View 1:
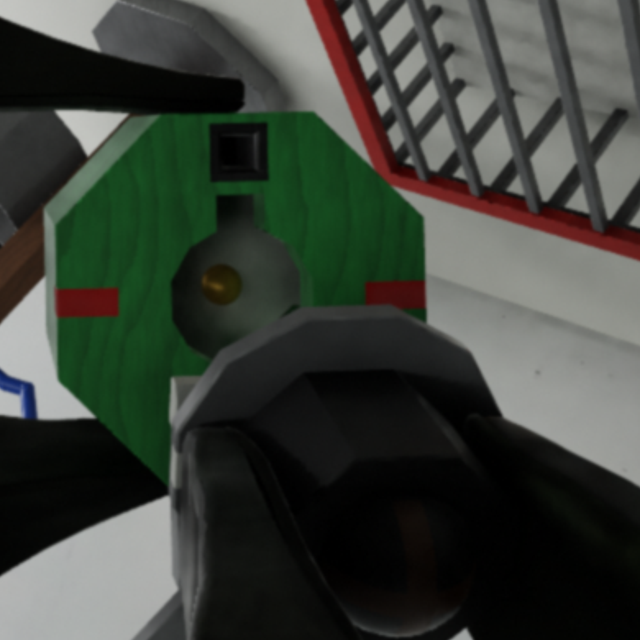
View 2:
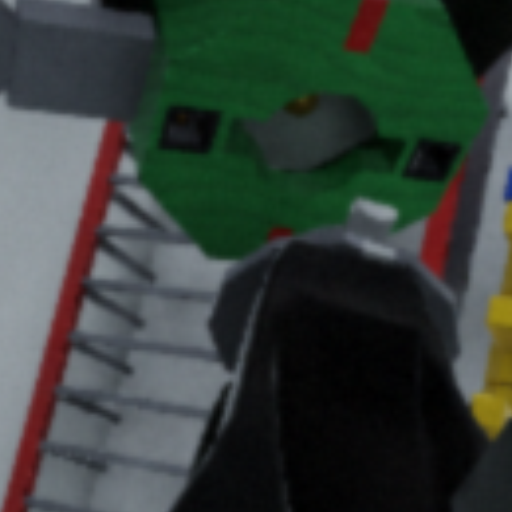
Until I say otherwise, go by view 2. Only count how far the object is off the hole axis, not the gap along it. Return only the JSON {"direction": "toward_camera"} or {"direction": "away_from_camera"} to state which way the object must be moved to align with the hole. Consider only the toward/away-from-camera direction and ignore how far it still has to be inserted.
{"direction": "away_from_camera"}
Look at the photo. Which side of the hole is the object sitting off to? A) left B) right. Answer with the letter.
A
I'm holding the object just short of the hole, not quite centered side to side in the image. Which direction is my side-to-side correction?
Rightward.
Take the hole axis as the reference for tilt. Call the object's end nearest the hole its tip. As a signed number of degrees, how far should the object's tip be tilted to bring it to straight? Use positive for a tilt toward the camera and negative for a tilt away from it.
+9°
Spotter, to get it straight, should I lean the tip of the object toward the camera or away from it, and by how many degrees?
Toward the camera, 9°
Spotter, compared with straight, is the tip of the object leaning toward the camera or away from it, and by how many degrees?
Away from the camera, 9°
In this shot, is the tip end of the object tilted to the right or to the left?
It's tilted to the right.
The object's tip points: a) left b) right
b
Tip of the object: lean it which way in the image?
Left
